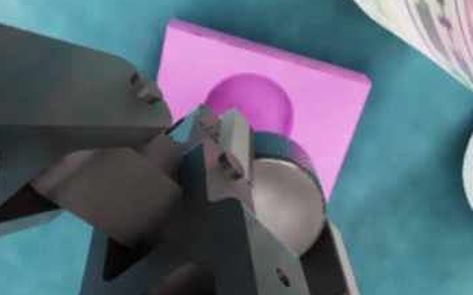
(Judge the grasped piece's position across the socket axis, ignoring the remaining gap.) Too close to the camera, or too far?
Too far.
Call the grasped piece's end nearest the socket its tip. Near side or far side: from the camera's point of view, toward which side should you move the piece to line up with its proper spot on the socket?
Near side
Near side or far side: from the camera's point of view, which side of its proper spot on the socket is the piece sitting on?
Far side
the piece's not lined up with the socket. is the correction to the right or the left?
to the left
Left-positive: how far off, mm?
-4 mm
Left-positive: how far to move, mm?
4 mm
